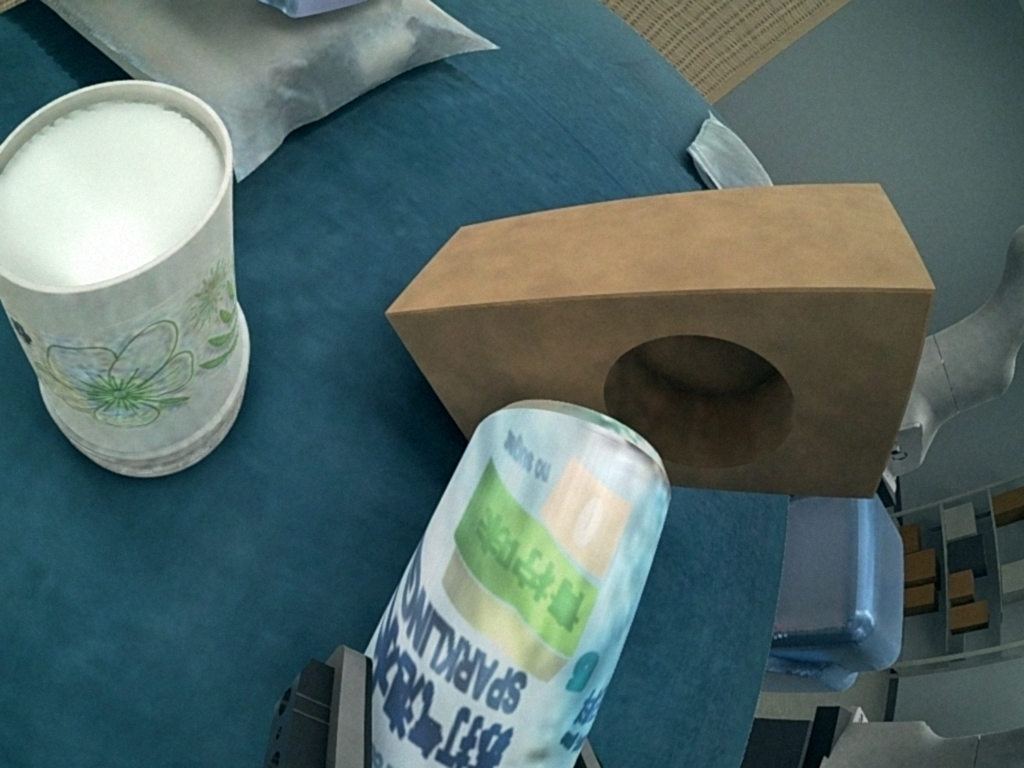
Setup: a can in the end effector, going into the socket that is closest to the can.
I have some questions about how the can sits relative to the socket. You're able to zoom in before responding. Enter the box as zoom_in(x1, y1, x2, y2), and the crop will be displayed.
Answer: zoom_in(320, 158, 930, 768)
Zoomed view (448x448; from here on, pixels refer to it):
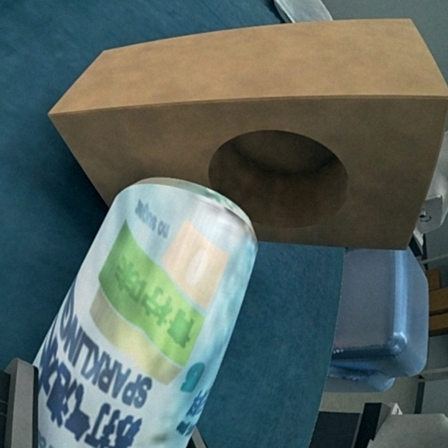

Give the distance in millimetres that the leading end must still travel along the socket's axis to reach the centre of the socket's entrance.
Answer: 18.7 mm

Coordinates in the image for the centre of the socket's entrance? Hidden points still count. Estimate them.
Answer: [277, 186]

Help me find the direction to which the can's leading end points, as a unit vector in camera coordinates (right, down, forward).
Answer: [0.39, -0.79, 0.48]

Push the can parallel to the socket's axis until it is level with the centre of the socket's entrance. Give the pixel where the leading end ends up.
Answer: [203, 177]

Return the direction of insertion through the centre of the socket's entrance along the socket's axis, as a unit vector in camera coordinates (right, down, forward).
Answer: [0.38, -0.72, 0.59]

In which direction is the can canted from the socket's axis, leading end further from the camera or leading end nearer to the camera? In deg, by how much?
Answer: Nearer, 7 degrees

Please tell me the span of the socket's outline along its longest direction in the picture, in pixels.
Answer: 142 px

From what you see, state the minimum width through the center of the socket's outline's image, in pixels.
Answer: 96 px

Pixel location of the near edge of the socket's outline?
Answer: [297, 133]

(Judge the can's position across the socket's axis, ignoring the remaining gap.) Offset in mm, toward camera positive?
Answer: -6.9 mm

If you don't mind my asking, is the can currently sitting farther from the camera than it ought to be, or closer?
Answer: farther

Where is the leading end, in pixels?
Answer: [190, 214]

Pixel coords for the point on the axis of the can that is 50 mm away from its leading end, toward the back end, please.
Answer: [137, 343]

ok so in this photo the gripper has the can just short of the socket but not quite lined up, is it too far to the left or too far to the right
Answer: too far to the left

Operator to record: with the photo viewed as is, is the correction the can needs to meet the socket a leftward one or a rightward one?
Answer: Rightward

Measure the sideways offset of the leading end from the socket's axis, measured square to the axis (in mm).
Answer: 29.7 mm
